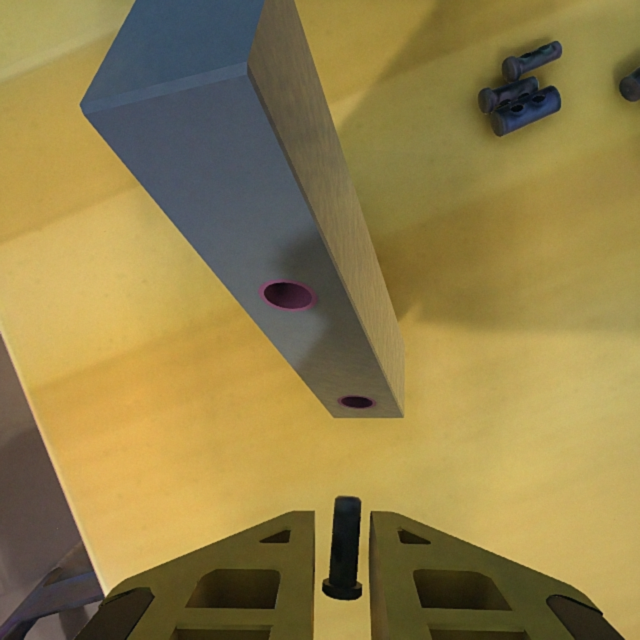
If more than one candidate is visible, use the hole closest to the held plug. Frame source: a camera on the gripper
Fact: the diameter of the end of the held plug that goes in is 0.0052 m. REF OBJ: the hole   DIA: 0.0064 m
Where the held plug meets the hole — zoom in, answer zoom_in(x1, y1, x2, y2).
zoom_in(160, 350, 450, 640)
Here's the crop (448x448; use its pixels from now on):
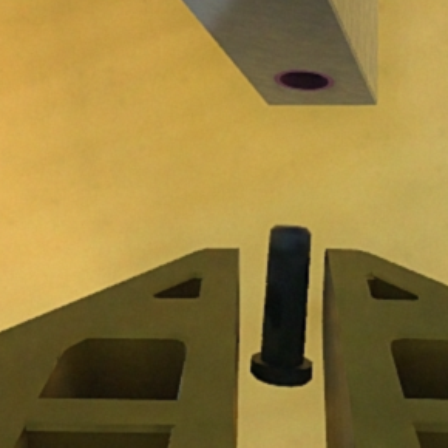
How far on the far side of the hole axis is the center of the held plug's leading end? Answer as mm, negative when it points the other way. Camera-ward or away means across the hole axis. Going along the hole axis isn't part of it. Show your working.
Leading end at (291, 226), hole at (304, 80)
Gap along the axis ≈ 17.3 mm
Pushed straight in, it lands at (299, 91)
Its miss has a component of 11.2 px farther from the camera
Scale that way ≈ 2.57 px/mm
Offset = 11.2 / 2.57 = 4.4 mm
Answer: 4.4
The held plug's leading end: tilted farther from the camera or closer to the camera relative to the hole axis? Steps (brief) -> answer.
If it were straight, the held plug would be seen about 81° from end-on
It's seen about 95° from end-on
Its back end leans 95 - 81 = 14° farther from the camera, so its leading end points closer to the camera
Answer: closer
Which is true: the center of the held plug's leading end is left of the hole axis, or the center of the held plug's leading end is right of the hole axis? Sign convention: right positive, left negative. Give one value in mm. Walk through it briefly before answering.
Leading end at (291, 226), hole at (304, 80)
Gap along the axis ≈ 17.3 mm
Pushed straight in, it lands at (299, 91)
Its miss has a component of 3.9 px left
Scale that way ≈ 7.59 px/mm
Offset = 3.9 / 7.59 = 0.5 mm
Answer: -0.5
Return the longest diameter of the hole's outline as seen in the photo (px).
50
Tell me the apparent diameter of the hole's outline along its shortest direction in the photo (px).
17
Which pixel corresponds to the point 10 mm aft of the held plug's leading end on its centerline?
(285, 314)
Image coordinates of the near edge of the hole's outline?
(304, 72)
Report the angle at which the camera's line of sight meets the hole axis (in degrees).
70
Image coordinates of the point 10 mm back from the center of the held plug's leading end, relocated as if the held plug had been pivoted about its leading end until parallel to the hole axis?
(285, 316)
